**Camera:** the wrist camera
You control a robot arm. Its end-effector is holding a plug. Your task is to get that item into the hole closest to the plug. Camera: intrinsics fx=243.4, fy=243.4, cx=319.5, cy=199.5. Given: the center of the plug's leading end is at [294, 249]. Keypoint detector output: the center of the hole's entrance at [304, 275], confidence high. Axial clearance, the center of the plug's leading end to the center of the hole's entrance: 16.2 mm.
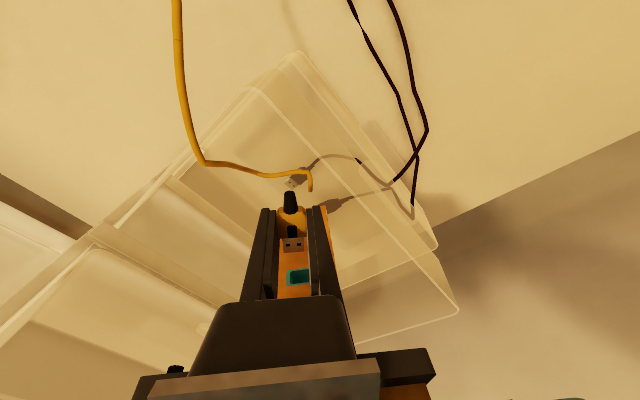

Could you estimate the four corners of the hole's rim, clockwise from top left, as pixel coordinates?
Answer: [289, 271], [319, 267], [320, 280], [289, 284]

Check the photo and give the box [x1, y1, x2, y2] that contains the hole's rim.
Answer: [289, 267, 320, 284]

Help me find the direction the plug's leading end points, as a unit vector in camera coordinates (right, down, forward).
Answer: [-0.01, 0.81, 0.59]

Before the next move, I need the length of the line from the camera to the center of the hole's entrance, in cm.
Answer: 15.1 cm

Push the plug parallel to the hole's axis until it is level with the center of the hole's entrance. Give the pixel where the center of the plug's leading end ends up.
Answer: [298, 267]

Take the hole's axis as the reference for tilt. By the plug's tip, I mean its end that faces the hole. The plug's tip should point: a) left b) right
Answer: b

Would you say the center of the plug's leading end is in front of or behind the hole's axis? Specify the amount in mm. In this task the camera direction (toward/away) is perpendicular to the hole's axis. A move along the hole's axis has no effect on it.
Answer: Behind, 7.1 mm

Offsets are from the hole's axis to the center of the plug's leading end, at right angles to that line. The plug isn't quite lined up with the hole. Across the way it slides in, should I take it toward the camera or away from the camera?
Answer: toward
